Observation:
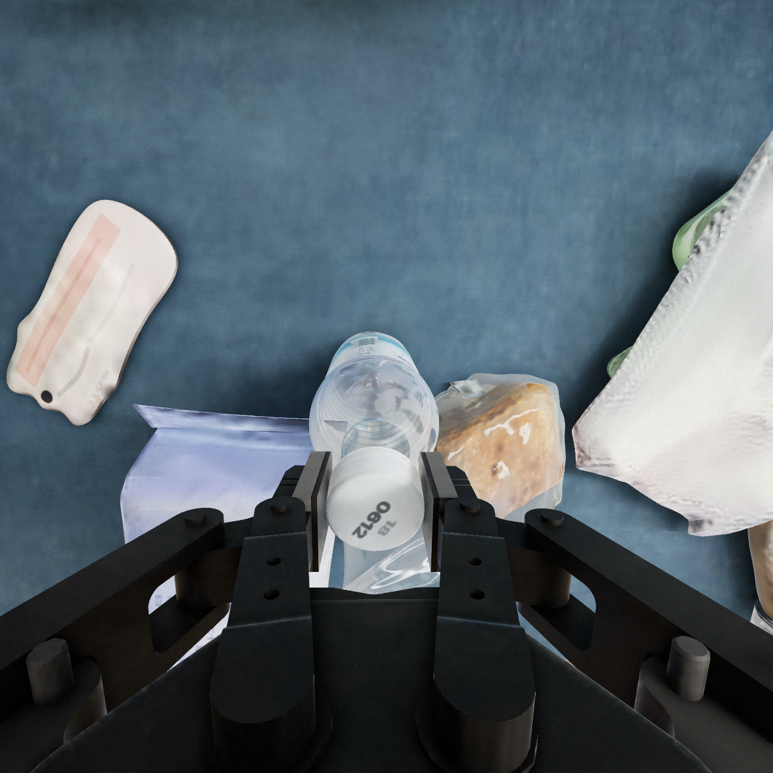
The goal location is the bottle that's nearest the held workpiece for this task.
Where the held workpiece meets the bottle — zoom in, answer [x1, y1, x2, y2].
[290, 420, 430, 560]
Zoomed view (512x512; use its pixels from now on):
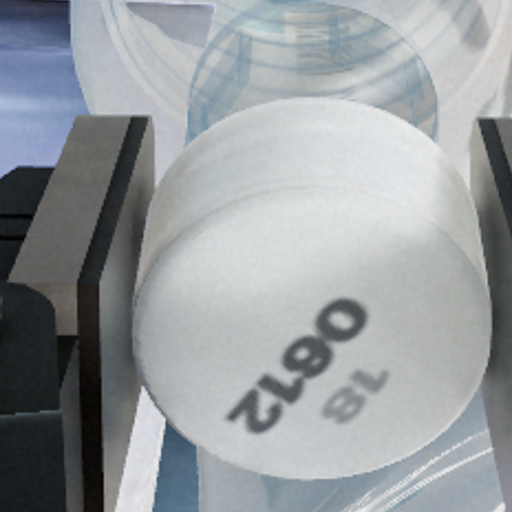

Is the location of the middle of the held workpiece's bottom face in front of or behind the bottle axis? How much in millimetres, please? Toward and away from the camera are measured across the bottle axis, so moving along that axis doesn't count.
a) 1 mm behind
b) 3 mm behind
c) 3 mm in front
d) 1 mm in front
b

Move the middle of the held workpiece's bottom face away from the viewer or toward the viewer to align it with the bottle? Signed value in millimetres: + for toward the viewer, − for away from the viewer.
+3

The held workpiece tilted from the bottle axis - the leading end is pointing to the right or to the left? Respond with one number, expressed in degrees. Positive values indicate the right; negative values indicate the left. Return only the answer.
+1

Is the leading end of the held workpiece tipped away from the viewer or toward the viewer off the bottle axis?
Toward

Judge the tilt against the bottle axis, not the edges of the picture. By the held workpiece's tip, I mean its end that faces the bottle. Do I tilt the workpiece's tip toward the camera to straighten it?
No.

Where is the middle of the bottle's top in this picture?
(315, 173)

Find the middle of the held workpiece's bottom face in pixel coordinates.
(312, 233)

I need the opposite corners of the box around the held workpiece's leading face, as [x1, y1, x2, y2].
[146, 90, 476, 366]

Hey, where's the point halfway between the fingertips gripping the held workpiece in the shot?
(312, 242)

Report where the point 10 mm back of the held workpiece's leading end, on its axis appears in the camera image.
(312, 301)

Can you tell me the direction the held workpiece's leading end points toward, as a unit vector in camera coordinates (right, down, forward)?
[-0.02, -0.40, 0.92]

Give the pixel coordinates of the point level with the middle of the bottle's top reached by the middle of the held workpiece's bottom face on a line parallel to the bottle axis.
(311, 206)

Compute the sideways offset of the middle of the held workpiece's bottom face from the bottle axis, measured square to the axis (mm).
3
